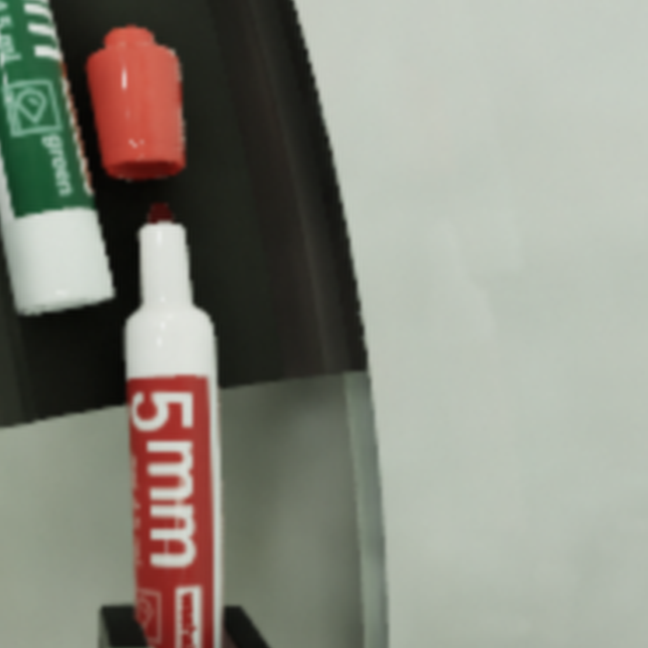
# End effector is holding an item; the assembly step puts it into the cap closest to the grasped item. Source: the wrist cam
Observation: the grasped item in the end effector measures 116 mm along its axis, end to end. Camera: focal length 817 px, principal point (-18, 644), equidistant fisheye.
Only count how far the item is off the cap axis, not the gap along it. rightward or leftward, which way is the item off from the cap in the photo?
rightward
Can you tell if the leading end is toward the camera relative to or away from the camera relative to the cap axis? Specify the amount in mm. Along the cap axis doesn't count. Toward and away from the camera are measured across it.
Unclear from this view: somewhere between 2.0 mm toward and 10.0 mm away. A closer look or another angle would help.
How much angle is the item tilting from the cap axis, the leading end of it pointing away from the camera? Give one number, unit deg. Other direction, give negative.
2
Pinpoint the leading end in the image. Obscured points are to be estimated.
(159, 204)
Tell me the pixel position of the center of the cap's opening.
(144, 169)
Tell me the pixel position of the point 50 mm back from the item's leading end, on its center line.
(175, 455)
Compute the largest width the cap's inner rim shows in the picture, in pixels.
70 px
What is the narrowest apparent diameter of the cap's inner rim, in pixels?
18 px
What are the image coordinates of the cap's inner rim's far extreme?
(145, 178)
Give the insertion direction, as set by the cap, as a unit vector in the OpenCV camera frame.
[-0.08, -0.95, -0.29]
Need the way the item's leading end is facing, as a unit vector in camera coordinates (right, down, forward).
[-0.06, -0.97, -0.25]
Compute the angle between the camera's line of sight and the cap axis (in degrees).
74°
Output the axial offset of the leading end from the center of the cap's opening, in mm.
6.8 mm
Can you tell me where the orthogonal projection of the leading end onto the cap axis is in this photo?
(147, 202)
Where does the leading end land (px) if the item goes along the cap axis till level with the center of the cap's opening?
(156, 171)
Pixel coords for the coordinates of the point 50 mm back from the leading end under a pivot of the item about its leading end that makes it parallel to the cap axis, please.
(177, 455)
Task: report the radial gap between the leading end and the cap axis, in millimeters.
2.8 mm
